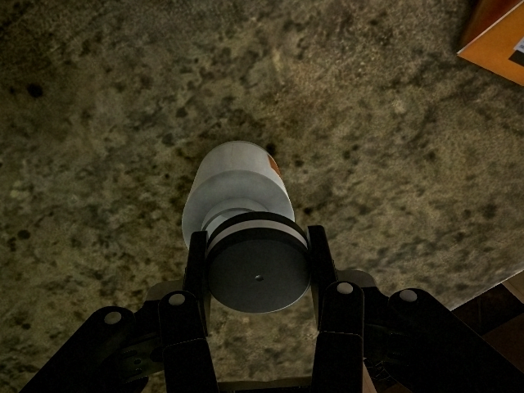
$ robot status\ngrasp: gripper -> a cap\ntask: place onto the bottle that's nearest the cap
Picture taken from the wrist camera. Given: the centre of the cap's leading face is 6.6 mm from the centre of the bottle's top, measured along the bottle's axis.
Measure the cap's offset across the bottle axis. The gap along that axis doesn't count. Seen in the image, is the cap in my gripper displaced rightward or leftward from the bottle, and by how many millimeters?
Rightward, 7.4 mm

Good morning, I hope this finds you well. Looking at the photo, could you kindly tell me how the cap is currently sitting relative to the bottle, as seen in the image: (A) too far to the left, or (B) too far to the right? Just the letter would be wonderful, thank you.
B

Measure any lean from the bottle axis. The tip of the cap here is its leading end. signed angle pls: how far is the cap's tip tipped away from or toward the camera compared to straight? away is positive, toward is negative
-19°

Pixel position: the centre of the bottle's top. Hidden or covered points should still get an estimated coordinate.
(238, 245)

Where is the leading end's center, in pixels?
(257, 251)

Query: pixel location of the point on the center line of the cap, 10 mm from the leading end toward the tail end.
(258, 269)

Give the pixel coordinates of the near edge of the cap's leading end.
(256, 210)

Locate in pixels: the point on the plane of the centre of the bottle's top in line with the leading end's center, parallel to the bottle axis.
(257, 245)

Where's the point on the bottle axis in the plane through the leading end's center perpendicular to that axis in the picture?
(238, 251)
